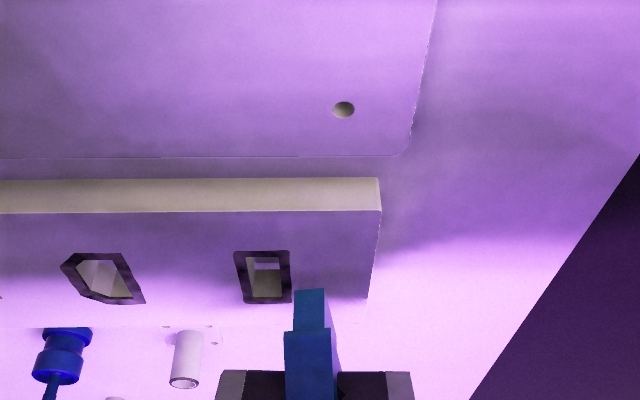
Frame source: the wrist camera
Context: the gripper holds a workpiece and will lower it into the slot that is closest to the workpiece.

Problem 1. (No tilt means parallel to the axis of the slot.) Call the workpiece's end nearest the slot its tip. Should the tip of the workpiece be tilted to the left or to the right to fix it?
The tip should be tilted to the left.

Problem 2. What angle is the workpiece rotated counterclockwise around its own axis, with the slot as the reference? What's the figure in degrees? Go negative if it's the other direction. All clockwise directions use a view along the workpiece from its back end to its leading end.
10

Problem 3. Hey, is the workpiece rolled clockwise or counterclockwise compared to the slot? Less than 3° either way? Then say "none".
counterclockwise

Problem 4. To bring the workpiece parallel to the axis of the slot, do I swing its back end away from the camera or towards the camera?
away

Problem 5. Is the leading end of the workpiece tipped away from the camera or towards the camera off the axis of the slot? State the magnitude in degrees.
away, 8°

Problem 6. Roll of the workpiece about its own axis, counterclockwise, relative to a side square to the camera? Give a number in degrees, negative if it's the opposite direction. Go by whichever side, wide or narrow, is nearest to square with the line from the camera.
10

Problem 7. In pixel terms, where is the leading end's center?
[316, 314]

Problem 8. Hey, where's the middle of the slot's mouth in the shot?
[264, 279]

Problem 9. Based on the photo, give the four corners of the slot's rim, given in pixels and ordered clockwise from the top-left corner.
[244, 257], [278, 256], [283, 299], [252, 299]

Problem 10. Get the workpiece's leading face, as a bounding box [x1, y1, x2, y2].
[294, 287, 336, 338]

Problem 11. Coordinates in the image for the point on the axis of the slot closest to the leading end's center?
[263, 314]

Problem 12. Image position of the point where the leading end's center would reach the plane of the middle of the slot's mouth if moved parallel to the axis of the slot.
[315, 279]

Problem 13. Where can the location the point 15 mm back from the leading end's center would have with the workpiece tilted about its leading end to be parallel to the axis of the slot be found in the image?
[317, 381]

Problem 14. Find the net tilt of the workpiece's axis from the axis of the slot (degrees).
8°
